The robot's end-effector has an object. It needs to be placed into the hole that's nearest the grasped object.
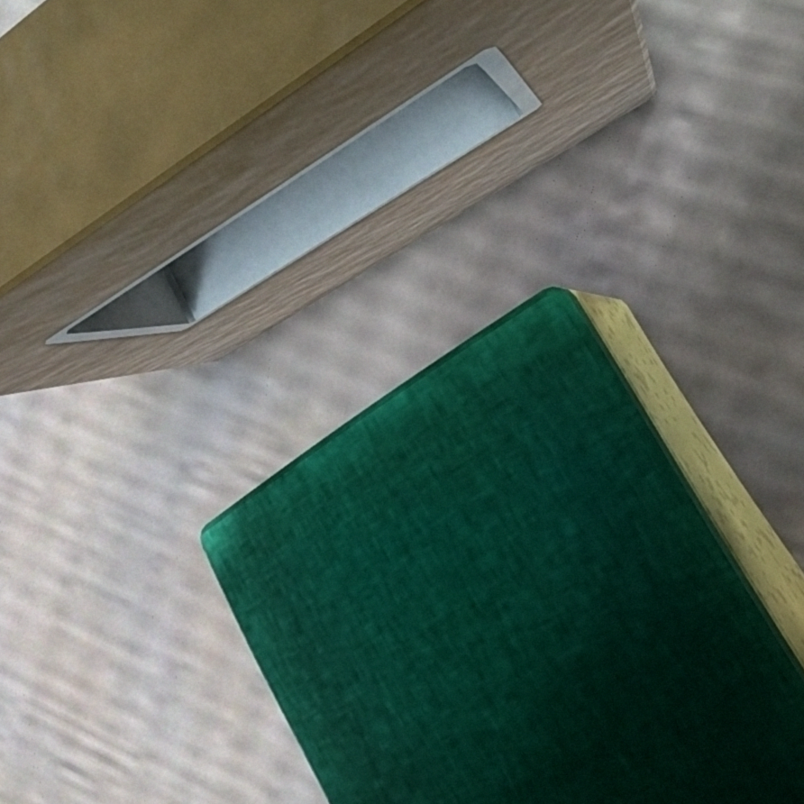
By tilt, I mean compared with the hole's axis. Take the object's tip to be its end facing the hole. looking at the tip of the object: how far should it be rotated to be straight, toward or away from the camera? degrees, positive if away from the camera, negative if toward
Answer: -11°
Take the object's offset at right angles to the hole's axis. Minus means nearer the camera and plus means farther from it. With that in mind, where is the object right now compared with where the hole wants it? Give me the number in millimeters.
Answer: -1.6 mm
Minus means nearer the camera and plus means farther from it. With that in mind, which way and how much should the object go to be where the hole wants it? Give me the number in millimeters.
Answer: +1.6 mm
